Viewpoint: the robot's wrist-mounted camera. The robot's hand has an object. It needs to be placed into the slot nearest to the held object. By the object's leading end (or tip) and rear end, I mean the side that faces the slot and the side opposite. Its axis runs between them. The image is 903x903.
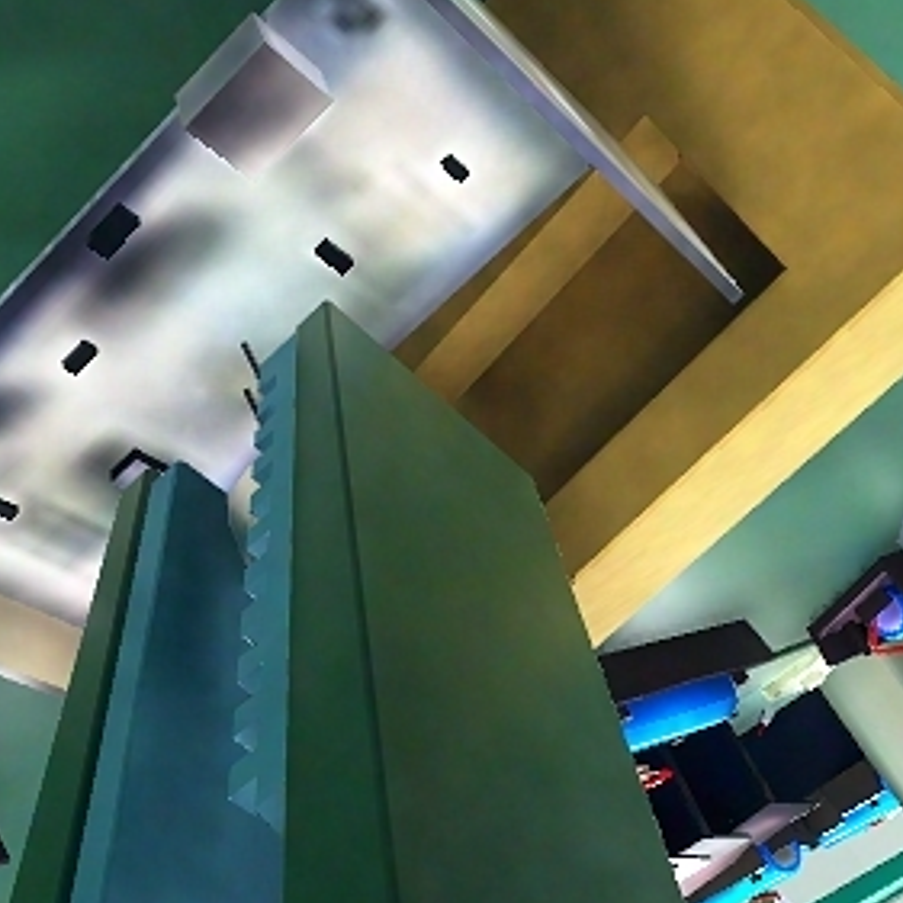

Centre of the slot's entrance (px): (469, 442)
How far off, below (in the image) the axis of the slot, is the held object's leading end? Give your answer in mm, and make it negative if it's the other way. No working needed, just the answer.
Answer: +3.5
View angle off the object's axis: 51°
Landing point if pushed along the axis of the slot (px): (472, 476)
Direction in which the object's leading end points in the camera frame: [0.66, 0.44, 0.61]
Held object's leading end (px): (420, 470)
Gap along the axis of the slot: 8.8 mm
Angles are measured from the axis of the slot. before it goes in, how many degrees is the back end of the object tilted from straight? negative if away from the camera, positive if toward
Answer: -10°
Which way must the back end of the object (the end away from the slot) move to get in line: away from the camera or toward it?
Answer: Toward it
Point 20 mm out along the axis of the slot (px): (342, 423)
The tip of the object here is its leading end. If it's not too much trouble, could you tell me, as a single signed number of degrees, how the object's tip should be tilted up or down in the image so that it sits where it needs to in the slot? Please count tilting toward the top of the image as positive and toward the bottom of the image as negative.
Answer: +20°
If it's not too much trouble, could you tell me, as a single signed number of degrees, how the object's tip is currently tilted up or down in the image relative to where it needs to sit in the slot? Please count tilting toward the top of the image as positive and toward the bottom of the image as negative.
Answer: -20°
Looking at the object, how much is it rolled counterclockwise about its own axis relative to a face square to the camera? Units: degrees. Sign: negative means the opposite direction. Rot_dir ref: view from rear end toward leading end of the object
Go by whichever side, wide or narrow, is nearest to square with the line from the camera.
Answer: -25
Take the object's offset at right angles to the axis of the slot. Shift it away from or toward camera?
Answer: Away
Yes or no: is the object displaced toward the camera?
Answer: Yes
